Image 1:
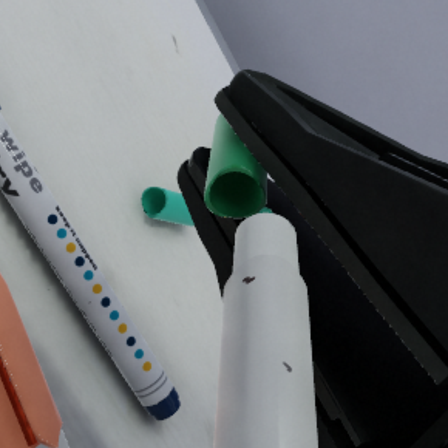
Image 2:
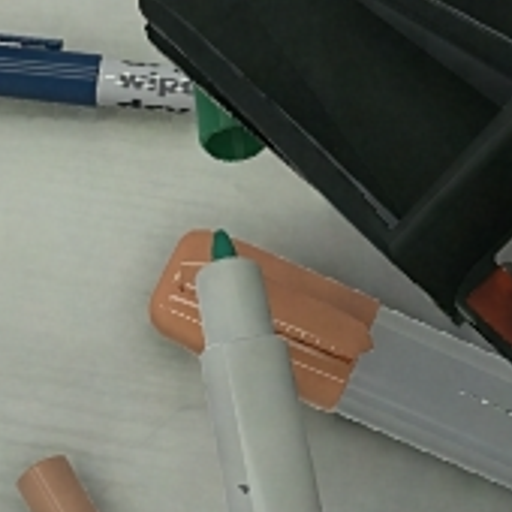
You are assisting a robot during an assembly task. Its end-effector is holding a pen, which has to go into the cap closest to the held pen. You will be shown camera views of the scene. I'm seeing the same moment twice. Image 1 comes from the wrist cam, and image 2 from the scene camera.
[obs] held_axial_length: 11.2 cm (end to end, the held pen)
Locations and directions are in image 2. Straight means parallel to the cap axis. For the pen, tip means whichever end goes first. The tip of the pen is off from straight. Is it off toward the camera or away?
toward
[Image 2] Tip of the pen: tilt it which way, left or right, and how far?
4.1° to the right
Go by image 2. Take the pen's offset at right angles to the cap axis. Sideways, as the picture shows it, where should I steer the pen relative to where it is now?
Further right
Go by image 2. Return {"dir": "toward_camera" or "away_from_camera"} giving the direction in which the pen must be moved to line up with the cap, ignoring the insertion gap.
{"dir": "away_from_camera"}
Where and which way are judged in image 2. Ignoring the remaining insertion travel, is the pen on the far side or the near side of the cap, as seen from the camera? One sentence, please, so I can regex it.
It is on the near side.
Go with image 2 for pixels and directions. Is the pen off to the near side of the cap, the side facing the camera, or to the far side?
near
